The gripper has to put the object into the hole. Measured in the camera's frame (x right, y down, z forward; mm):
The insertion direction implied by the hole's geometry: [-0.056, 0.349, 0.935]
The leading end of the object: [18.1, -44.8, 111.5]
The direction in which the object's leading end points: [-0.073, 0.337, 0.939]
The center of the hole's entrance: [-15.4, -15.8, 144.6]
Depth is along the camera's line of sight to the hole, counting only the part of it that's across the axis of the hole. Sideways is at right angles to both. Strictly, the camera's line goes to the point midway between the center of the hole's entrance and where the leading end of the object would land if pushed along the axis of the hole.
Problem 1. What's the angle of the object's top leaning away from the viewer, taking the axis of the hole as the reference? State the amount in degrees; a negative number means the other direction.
-0.6
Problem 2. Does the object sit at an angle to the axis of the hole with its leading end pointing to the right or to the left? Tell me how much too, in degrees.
left, 1.1 deg
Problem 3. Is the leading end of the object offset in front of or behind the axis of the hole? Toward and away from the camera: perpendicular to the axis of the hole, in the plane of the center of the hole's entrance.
behind
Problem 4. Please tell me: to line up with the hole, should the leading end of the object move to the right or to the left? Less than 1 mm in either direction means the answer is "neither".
left
